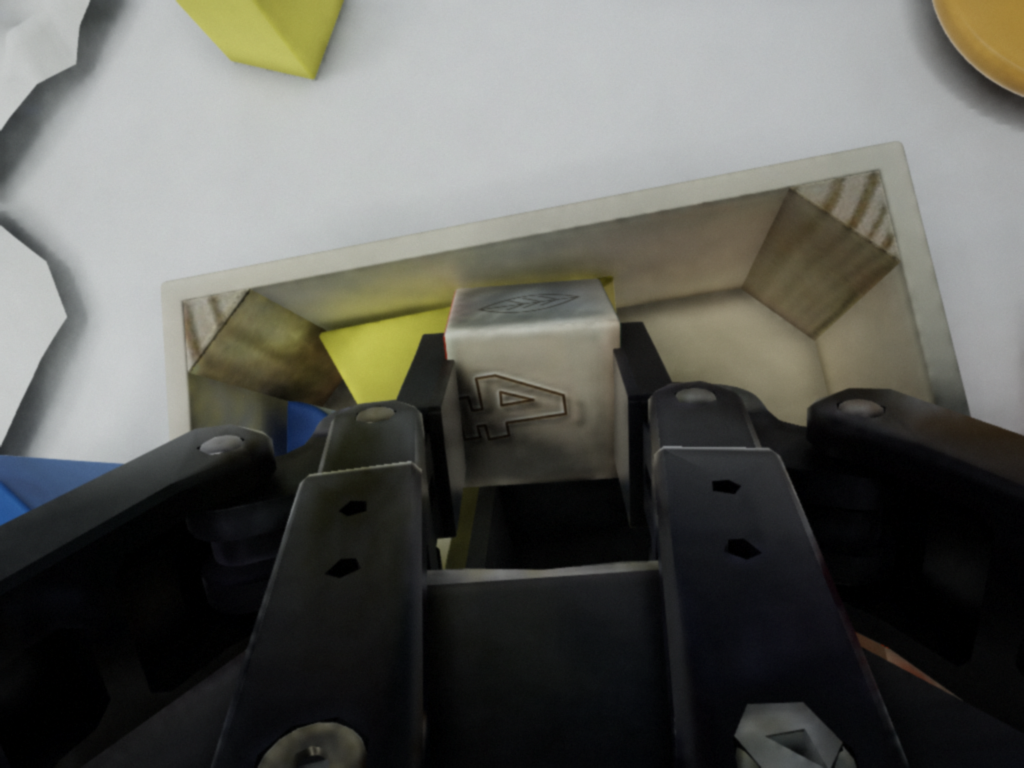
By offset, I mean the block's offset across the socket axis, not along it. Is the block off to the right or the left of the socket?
It's off to the left.
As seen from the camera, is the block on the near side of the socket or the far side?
far
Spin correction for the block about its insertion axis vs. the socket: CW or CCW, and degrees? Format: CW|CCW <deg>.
CW 4
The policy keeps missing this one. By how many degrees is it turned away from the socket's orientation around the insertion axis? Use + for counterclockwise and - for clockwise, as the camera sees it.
4°
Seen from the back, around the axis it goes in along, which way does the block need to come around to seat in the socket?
Clockwise
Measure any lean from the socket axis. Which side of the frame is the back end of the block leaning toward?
Right
